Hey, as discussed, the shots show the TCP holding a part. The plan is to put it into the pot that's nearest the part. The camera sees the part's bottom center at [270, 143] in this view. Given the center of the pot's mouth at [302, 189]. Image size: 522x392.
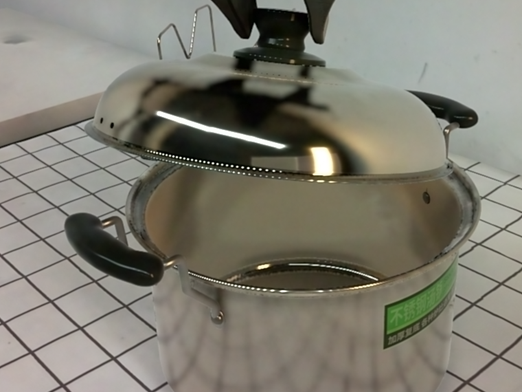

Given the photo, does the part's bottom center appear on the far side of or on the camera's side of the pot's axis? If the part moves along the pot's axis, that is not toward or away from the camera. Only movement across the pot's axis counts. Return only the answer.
Camera's side

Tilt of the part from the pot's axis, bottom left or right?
Left

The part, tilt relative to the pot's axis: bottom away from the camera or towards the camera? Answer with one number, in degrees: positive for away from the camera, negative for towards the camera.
-15

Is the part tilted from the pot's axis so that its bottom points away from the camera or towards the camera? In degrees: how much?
15 degrees towards

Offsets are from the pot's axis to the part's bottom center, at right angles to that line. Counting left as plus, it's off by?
19.0 mm
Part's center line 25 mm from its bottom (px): [275, 101]
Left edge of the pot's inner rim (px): [132, 193]
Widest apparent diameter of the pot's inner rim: 346 px
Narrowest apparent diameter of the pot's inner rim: 163 px
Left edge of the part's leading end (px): [90, 123]
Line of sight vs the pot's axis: 63 degrees
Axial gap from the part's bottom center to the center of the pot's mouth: 42.0 mm
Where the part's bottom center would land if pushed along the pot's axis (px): [272, 204]
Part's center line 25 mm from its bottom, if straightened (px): [269, 104]
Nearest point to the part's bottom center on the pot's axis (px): [301, 129]
